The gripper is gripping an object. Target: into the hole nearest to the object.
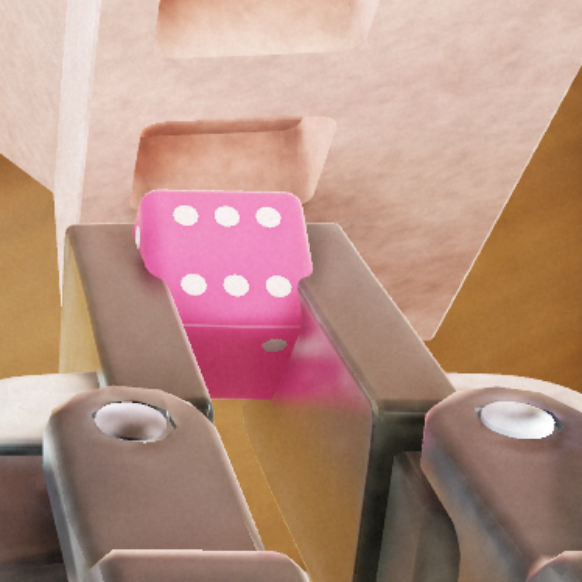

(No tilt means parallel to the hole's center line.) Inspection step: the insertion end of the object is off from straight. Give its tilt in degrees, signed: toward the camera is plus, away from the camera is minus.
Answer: -8°
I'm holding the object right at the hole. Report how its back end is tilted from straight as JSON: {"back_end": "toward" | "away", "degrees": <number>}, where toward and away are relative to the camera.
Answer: {"back_end": "toward", "degrees": 8}
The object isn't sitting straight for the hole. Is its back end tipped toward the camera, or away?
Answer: Toward
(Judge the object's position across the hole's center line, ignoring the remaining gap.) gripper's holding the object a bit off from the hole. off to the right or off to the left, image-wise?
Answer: to the left
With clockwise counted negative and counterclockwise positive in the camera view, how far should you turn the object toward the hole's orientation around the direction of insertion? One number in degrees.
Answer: +5°
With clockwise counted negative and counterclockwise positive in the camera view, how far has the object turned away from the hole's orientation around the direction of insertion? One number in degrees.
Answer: -5°
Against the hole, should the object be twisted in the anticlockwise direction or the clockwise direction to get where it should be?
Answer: anticlockwise
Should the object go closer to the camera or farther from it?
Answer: Farther
